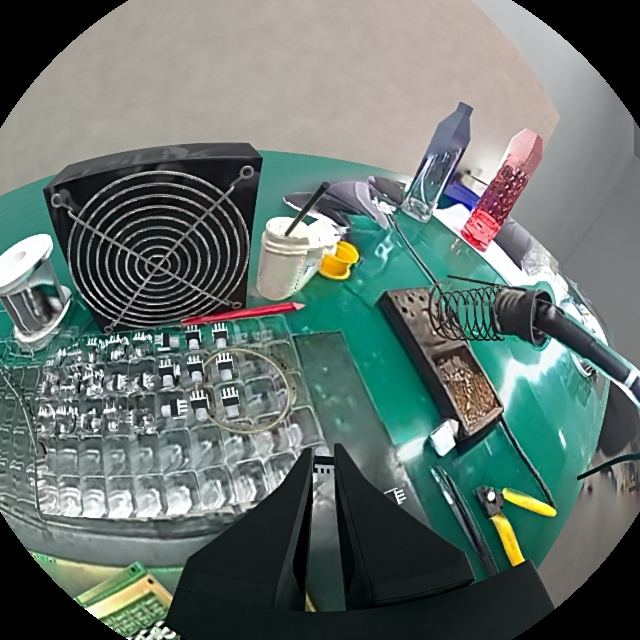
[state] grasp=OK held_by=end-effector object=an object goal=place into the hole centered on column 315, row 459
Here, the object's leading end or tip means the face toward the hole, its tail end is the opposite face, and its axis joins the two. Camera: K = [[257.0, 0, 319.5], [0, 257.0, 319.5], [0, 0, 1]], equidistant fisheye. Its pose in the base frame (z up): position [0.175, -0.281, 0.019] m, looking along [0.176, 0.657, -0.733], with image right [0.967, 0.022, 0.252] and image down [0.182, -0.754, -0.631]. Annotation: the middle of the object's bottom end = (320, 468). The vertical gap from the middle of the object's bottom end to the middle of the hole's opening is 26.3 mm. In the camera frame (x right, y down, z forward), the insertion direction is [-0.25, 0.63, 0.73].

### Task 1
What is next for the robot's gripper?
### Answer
Tilt the object's tail end 16° toward the bottom of the picture, pivoting on its leading end. Move the object 4 mm right and 9 mm toward the top of the picture. Then slide it straight in.
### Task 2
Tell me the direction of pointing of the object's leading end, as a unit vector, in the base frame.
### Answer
[0.03, -0.28, -0.96]
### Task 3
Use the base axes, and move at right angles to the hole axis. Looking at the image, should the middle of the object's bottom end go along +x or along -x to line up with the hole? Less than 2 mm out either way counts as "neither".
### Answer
+x
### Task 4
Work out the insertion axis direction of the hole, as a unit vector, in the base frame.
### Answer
[0.00, 0.00, -1.00]
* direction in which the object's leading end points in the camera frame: [-0.22, 0.82, 0.53]
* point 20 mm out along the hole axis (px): (324, 453)
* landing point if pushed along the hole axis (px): (308, 474)
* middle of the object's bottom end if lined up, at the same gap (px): (328, 451)
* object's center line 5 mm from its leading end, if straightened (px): (323, 467)
